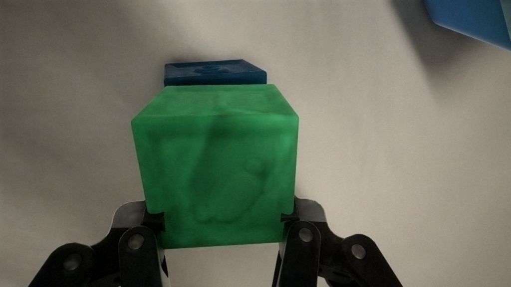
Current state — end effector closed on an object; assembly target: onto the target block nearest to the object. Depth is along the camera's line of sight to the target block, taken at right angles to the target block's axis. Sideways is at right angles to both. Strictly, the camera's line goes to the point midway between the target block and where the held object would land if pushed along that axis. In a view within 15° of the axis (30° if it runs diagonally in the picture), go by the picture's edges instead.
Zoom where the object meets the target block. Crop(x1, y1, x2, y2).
crop(120, 40, 300, 220)
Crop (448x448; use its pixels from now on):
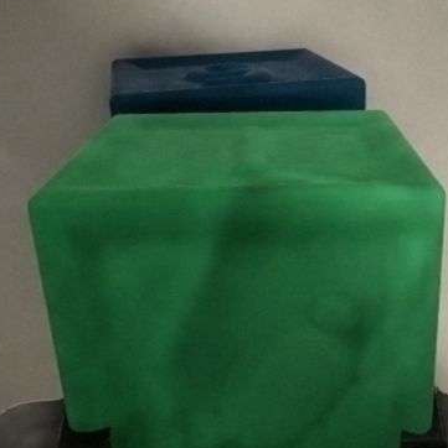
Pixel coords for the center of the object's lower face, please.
[258, 236]
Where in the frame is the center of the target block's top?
[252, 208]
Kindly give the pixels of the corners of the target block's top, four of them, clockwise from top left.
[107, 95], [367, 78], [366, 297], [142, 330]
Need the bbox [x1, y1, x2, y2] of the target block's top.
[107, 78, 367, 330]
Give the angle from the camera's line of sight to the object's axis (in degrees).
21.7°
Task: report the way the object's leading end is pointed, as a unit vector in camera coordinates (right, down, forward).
[-0.08, -0.40, 0.91]
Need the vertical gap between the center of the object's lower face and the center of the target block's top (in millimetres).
11.0 mm
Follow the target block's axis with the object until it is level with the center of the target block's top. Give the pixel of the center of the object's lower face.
[249, 218]
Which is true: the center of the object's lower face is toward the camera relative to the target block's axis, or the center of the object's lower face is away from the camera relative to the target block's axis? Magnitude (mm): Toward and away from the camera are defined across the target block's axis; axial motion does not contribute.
away, 2.0 mm
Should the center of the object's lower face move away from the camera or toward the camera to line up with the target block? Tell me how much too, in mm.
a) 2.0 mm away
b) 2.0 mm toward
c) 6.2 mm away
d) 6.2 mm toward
b
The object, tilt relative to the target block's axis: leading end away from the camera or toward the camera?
away
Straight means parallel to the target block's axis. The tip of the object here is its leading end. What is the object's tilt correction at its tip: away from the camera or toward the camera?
The tip needs 5.4° toward the camera.
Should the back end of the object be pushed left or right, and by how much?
Right, 10.3°
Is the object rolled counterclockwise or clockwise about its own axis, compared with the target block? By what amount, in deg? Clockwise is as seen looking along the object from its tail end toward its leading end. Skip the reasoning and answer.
clockwise, 0.8°
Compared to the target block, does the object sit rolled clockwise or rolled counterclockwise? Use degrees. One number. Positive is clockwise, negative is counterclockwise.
0.8
